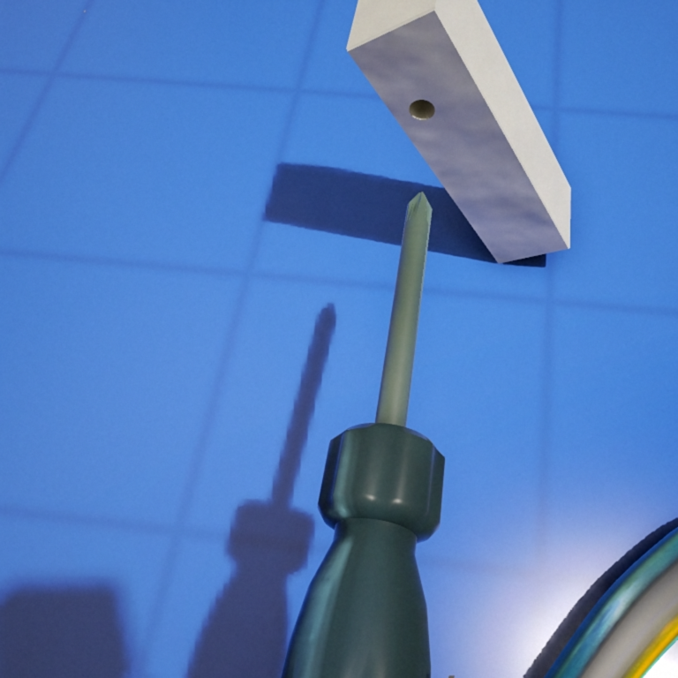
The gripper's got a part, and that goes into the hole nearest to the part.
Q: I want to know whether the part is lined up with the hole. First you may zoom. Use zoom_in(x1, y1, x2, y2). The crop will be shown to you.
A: zoom_in(310, 70, 540, 300)
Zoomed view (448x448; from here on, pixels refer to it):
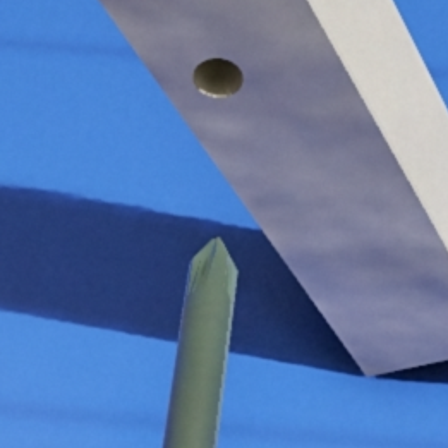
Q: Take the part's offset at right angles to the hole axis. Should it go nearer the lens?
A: Yes
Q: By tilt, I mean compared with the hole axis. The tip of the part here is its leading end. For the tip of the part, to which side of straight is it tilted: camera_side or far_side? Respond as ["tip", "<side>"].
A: ["tip", "far_side"]
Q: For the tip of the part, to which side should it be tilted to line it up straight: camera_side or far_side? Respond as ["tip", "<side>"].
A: ["tip", "camera_side"]
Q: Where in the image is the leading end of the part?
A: [217, 241]
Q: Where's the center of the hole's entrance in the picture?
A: [217, 78]
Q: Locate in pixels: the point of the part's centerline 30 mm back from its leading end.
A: [193, 422]
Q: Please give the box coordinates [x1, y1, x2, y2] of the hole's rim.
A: [192, 58, 243, 97]
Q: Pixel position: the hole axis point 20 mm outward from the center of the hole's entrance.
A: [200, 187]
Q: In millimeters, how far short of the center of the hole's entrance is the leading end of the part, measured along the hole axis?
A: 28.0 mm
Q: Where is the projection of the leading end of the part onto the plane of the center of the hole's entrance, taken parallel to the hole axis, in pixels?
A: [240, 84]
